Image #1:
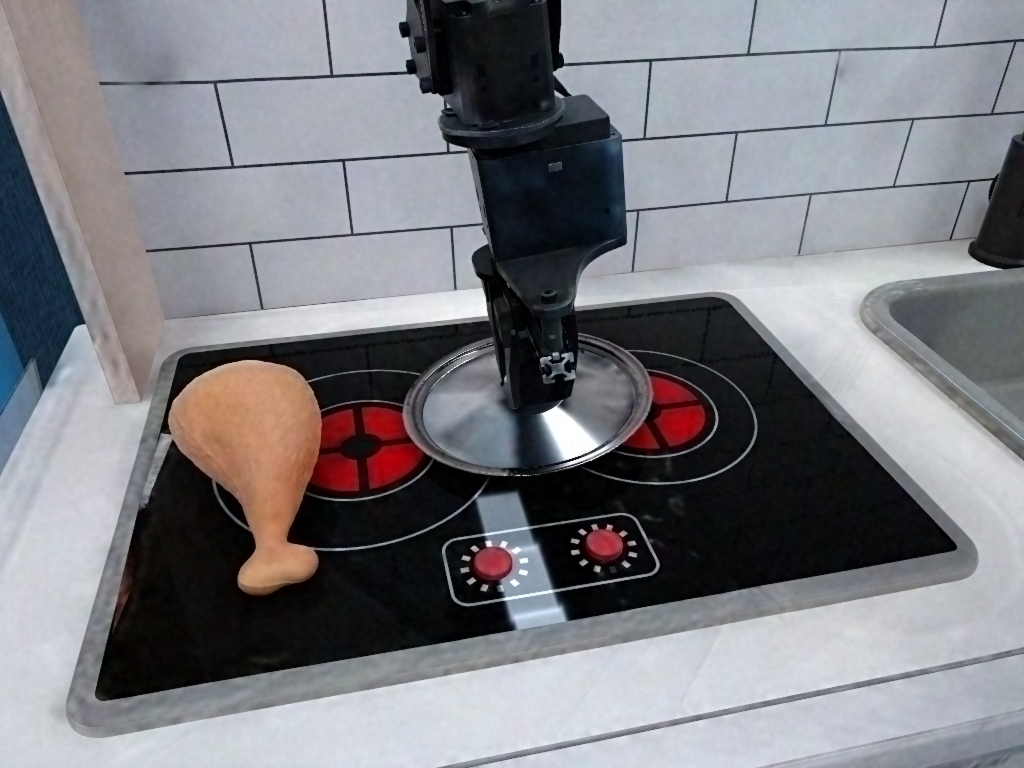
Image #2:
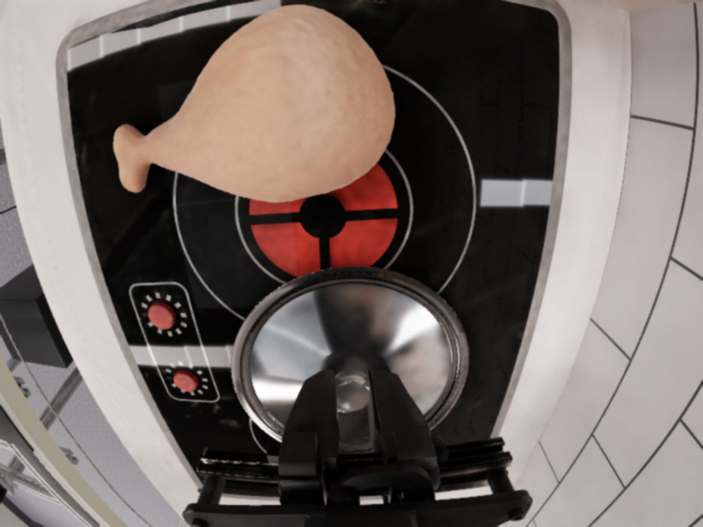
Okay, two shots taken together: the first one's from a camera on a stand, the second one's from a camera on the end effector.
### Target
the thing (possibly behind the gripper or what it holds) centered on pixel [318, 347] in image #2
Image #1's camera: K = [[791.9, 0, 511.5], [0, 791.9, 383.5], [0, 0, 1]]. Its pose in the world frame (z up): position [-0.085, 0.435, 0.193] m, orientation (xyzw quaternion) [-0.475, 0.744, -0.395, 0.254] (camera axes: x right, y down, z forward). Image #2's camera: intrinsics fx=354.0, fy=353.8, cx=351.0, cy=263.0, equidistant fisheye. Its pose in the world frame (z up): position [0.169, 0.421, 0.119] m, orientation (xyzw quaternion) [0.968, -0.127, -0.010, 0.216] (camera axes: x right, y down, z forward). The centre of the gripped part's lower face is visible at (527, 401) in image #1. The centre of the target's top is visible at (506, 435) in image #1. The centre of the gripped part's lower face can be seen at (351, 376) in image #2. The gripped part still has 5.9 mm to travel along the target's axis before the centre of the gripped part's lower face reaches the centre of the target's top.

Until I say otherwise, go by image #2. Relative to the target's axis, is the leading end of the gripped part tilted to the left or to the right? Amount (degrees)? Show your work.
Leading end at (351, 376)
10 mm back along its center line: (353, 391)
If it were straight, that would be at (352, 393)
The difference has a component of 0.4 px to the right
At about 2.54 px/mm, that's 0.4 / 2.54 = 0.2 mm
Its rear end leans asin(0.2 / 10) = 1° that way, so its leading end points to the left
=> left, 1 deg
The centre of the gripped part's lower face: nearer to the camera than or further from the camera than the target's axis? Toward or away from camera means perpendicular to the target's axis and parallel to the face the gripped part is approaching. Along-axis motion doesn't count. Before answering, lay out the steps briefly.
Image #2: leading end at (351, 376), target at (318, 347)
Image #1: leading end at (527, 401), target at (506, 435)
Let g be the gap along the axis, d the offset away from image #2's camera, and s the offset to the right in image #2
s ≈ 13.6 mm
In image #2 it looks 11.2 mm out along the axis: 0.62 g + 0.78 d - 0.06 s = 11.2
In image #1 it looks 8.6 mm across the axis (right is positive): 0.99 d - 0.14 s = 8.6
Solving: g = 6.0 mm, d = 10.6 mm
=> further
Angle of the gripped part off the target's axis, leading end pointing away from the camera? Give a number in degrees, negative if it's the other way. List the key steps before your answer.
Leading end at (351, 376)
10 mm back along its center line: (353, 391)
If it were straight, that would be at (352, 393)
The difference has a component of 1.8 px nearer to the camera
At about 1.74 px/mm, that's 1.8 / 1.74 = 1.0 mm
Its rear end leans asin(1.0 / 10) = 6° that way, so its leading end points further from the camera
=> 6
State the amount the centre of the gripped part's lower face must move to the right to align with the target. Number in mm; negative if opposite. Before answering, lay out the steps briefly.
Leading end at (351, 376), target at (318, 347)
Gap along the axis ≈ 5.9 mm
Pushed straight on, it lands at (351, 367)
Its miss has a component of 32.3 px to the right
Scale that way ≈ 2.38 px/mm
Offset = 32.3 / 2.38 = 13.6 mm
=> -13.6
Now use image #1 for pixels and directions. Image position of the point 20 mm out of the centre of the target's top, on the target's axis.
(505, 393)
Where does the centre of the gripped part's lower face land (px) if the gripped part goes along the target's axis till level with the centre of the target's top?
(527, 412)
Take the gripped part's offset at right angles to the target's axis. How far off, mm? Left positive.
-8.3 mm
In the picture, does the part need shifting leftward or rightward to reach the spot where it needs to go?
It needs shifting leftward.
